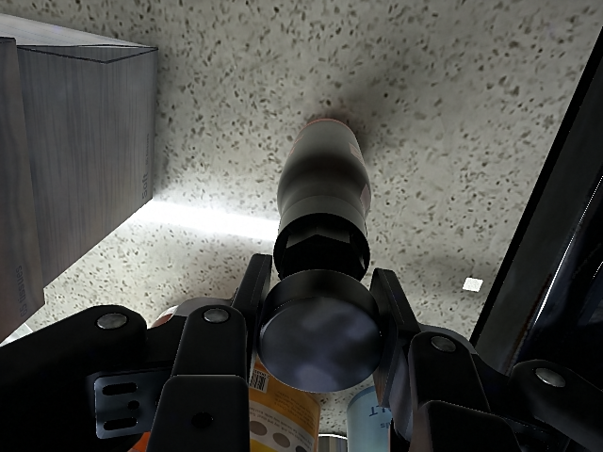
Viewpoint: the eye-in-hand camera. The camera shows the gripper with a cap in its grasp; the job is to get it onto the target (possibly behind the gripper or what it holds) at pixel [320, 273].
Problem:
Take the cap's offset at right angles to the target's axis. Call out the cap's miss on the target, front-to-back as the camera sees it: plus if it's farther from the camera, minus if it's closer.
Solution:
+4.3 mm
